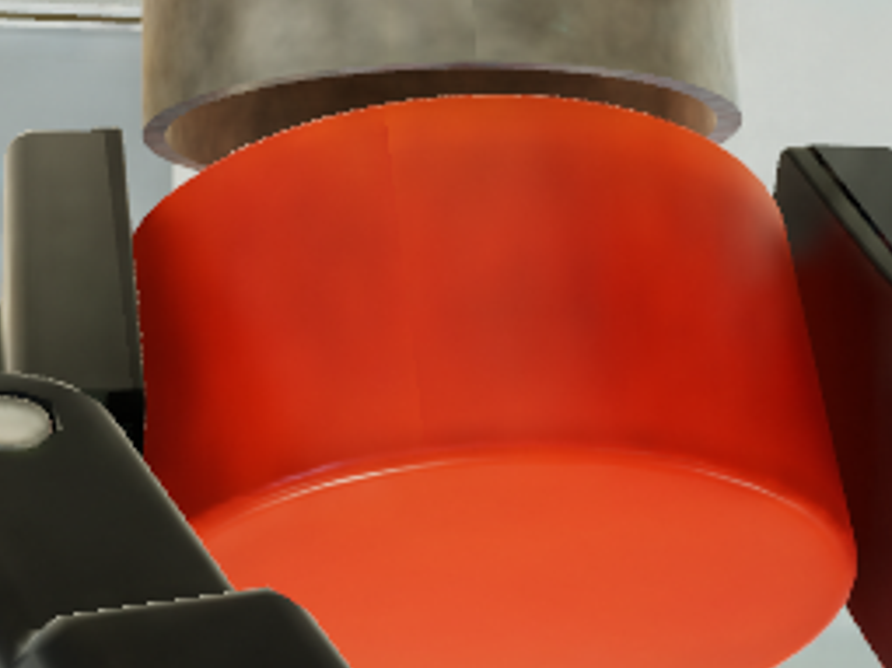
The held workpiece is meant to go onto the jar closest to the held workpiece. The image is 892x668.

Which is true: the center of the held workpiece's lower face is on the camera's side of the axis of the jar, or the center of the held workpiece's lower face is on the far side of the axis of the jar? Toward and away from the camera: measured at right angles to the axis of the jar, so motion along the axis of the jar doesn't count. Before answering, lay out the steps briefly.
Leading end at (440, 279), jar at (434, 134)
Gap along the axis ≈ 9.0 mm
Pushed straight on, it lands at (436, 144)
Its miss has a component of 10.0 px away from the camera
Scale that way ≈ 3.38 px/mm
Offset = 10.0 / 3.38 = 3.0 mm
So: Far side
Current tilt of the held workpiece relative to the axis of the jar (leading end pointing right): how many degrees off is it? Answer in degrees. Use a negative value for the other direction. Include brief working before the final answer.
Leading end at (440, 279)
20 mm back along its center line: (476, 563)
If it were straight, that would be at (449, 592)
The difference has a component of 27.3 px right
At about 16.66 px/mm, that's 27.3 / 16.66 = 1.6 mm
Its rear end leans asin(1.6 / 20) = 5° that way, so its leading end points left
So: -5
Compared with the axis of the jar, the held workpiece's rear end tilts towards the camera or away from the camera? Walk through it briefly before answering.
If it were straight, the held workpiece would be seen about 80° from end-on
It's seen about 59° from end-on
Its rear end leans 80 - 59 = 21° towards the camera, so its leading end points away from the camera
So: Towards
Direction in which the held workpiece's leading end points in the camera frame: [0.02, -0.82, 0.57]
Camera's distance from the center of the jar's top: 17.0 cm
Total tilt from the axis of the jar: 21°
